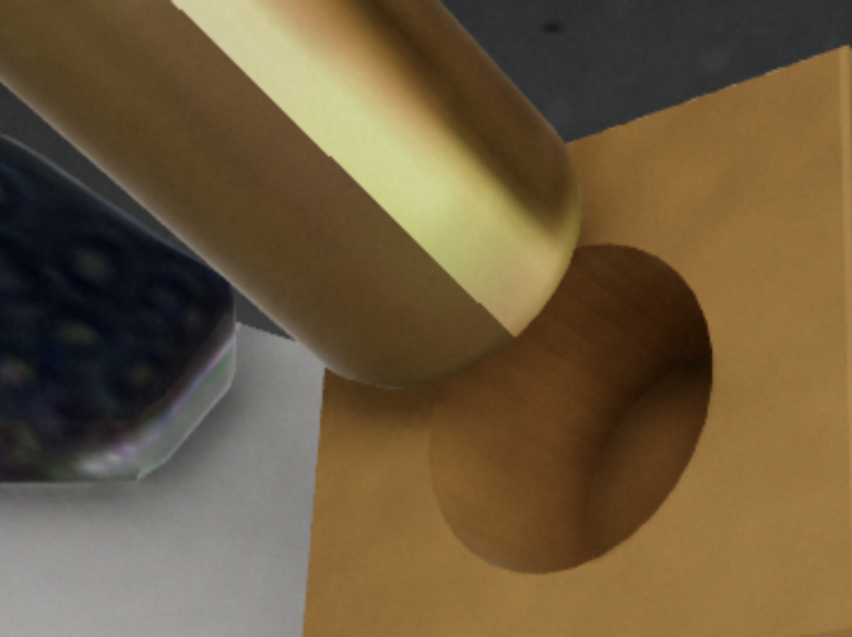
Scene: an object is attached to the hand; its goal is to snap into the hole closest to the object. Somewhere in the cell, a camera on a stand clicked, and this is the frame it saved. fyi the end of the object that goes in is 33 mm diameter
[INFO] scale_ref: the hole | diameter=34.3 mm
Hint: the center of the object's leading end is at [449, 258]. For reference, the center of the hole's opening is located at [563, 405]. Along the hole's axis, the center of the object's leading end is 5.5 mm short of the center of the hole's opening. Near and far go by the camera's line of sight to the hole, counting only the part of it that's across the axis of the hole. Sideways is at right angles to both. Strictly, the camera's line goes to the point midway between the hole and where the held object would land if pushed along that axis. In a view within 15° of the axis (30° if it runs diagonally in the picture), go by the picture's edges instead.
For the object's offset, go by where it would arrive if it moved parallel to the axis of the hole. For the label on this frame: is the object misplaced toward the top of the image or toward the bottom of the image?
Top
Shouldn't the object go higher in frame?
No
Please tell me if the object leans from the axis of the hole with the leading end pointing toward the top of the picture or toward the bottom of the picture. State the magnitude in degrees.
Down, 10°
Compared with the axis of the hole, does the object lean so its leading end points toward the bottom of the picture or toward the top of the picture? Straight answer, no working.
Down
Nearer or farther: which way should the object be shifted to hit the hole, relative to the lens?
Nearer
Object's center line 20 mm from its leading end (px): [325, 132]
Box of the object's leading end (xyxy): [322, 130, 585, 394]
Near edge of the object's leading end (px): [544, 312]
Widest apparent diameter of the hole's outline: 350 px
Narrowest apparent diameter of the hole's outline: 257 px
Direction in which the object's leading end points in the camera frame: [0.43, 0.42, 0.80]
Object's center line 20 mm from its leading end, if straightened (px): [307, 166]
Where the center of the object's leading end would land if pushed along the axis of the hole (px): [484, 280]
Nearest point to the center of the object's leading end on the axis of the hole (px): [529, 385]
